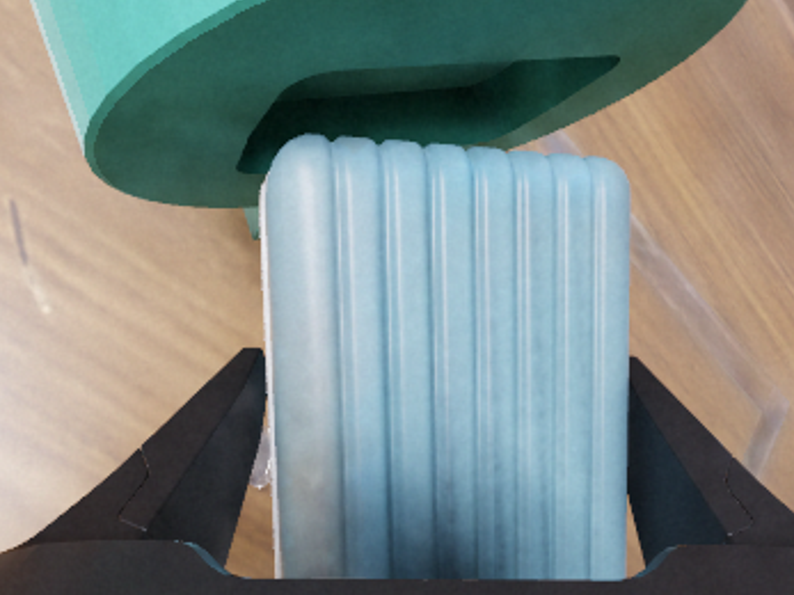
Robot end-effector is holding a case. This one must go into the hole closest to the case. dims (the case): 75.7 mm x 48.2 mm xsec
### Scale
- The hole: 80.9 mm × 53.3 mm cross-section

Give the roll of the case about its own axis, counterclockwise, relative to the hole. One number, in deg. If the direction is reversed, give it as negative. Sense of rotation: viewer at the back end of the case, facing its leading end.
12

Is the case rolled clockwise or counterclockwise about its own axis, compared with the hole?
Counterclockwise

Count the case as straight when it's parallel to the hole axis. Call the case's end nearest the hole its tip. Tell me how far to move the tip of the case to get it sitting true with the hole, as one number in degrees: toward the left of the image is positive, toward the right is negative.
15°

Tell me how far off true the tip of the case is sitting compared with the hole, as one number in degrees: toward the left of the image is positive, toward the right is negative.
-15°

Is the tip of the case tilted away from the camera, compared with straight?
Yes

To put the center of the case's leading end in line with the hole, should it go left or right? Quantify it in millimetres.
0 mm
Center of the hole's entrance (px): [428, 117]
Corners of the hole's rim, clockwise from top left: [285, 73], [639, 53], [500, 140], [225, 178]
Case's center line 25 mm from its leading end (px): [439, 275]
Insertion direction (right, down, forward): [-0.27, -0.96, -0.12]
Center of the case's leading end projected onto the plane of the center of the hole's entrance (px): [424, 113]
